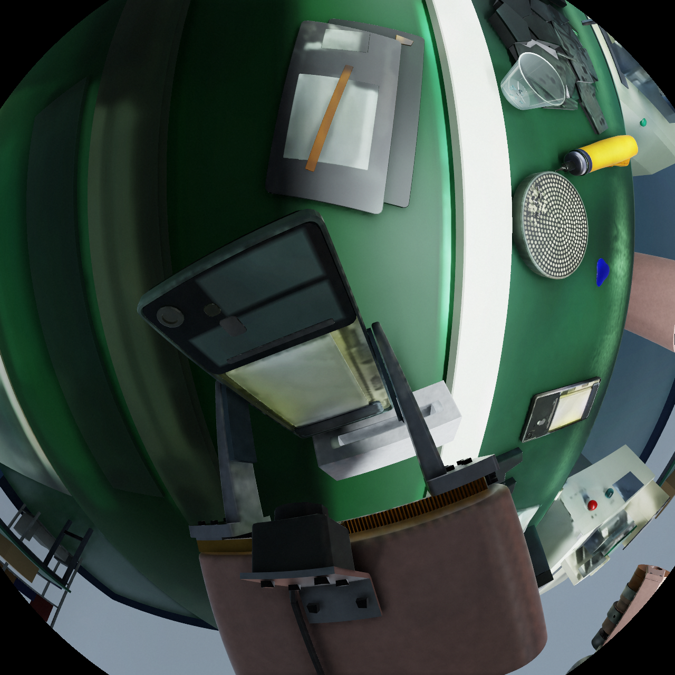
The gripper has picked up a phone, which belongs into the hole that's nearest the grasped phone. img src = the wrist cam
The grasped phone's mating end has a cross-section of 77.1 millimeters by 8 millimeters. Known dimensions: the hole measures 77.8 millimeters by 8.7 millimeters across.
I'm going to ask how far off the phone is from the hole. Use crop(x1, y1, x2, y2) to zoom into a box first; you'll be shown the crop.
crop(210, 180, 560, 530)
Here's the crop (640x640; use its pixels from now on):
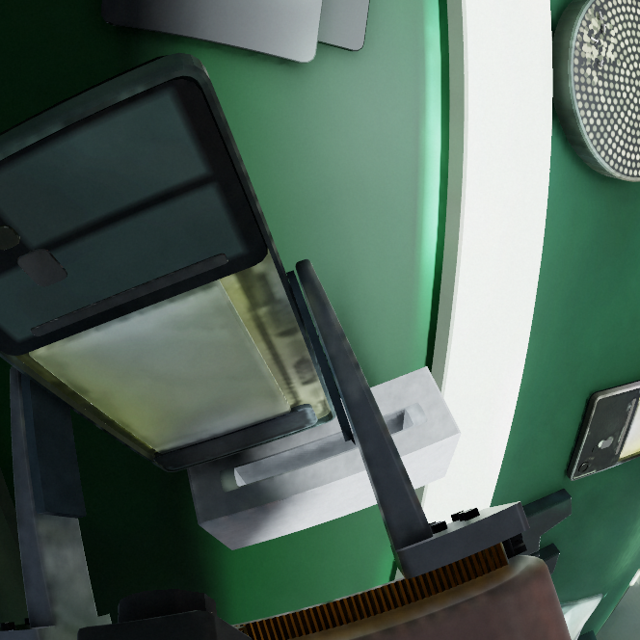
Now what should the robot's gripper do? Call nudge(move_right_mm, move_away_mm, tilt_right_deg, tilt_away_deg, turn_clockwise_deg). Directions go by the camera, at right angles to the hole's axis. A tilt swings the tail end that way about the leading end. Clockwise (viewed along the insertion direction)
nudge(27.7, -14.9, 5, 3, -1)
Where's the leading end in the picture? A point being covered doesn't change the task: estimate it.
(249, 440)
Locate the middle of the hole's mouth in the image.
(323, 448)
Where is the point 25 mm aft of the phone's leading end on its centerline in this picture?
(231, 421)
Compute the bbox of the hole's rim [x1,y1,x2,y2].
[233, 408, 414, 486]
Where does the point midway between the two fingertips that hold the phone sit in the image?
(161, 334)
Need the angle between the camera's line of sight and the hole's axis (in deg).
22
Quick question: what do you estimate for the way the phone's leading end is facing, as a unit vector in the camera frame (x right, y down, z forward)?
[0.30, 0.56, 0.78]
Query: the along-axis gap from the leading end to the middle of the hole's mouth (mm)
4
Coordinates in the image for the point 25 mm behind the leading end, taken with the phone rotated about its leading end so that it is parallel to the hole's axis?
(235, 416)
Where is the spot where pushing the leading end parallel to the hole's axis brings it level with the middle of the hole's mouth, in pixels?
(251, 444)
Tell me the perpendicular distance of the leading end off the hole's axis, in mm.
31
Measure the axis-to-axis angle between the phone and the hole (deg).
6
